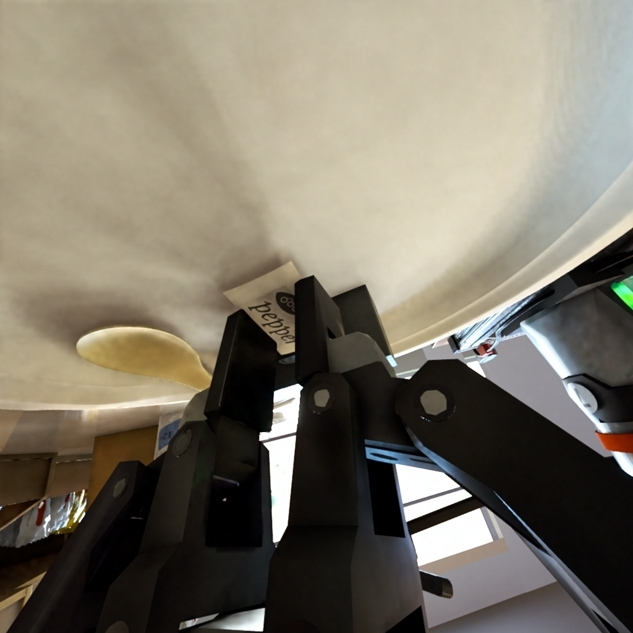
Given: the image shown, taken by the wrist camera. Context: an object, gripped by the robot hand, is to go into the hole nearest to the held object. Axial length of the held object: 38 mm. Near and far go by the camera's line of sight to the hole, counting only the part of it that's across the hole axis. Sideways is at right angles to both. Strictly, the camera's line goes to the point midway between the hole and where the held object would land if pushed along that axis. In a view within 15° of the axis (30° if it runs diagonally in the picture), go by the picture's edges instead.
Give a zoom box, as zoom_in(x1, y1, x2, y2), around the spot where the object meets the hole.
zoom_in(220, 250, 370, 400)
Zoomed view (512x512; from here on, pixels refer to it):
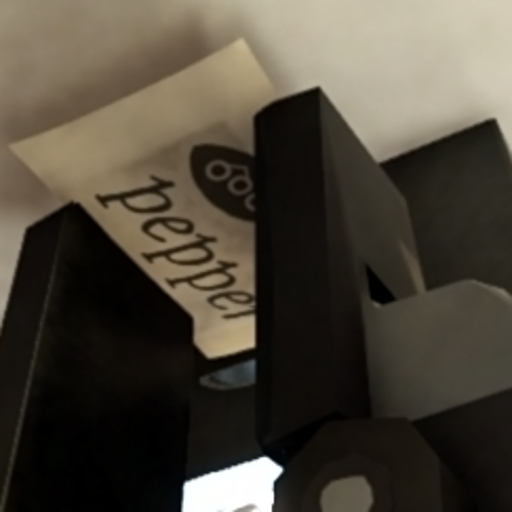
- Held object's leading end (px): (302, 328)
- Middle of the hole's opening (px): (300, 355)
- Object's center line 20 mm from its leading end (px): (217, 222)
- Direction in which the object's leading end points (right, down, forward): [0.44, 0.64, 0.63]
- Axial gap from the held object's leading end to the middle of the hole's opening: 8.1 mm
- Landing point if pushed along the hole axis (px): (327, 341)

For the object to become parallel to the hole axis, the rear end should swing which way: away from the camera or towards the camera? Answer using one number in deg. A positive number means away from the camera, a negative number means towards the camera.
-17

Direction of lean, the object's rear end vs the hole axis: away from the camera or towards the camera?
Away

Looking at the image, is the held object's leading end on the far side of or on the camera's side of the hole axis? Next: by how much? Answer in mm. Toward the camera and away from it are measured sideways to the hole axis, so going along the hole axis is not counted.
2.6 mm to the camera's side
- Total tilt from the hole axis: 24°
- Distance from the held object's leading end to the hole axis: 4.1 mm
